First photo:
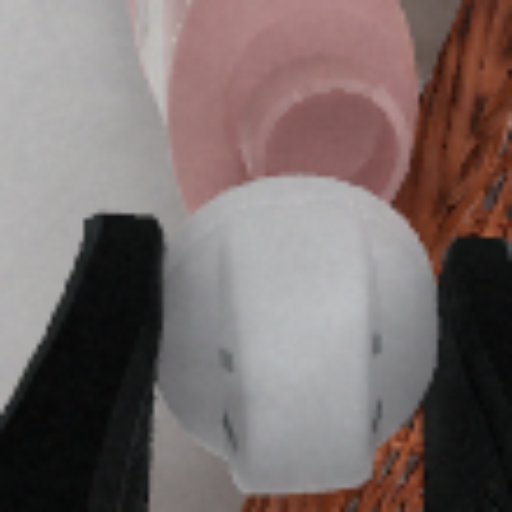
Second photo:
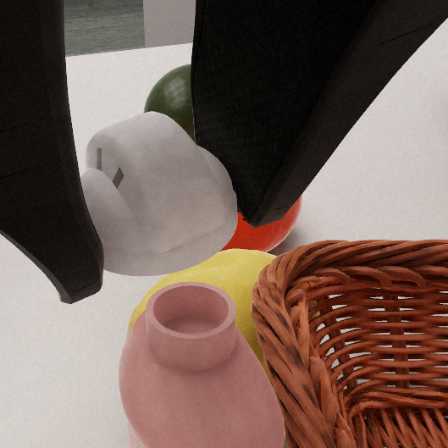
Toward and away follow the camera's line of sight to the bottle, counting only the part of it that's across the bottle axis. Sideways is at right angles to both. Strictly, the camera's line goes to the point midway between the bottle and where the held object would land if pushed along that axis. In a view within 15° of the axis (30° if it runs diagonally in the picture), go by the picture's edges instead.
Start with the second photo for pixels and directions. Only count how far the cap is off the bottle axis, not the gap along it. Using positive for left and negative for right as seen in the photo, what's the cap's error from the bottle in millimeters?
+6.3 mm
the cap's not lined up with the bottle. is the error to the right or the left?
to the left
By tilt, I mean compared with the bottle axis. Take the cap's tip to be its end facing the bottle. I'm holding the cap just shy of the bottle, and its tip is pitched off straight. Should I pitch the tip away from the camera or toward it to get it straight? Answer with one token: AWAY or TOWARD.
TOWARD
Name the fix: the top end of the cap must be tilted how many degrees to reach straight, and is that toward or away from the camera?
4 degrees away from the camera
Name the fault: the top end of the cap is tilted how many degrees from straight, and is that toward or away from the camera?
4 degrees toward the camera
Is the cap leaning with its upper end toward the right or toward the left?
Its upper end is leaning toward the left.
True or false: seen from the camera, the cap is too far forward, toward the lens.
True
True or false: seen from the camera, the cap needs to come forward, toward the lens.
False
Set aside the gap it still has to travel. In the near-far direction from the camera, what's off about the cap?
It's too near the camera.
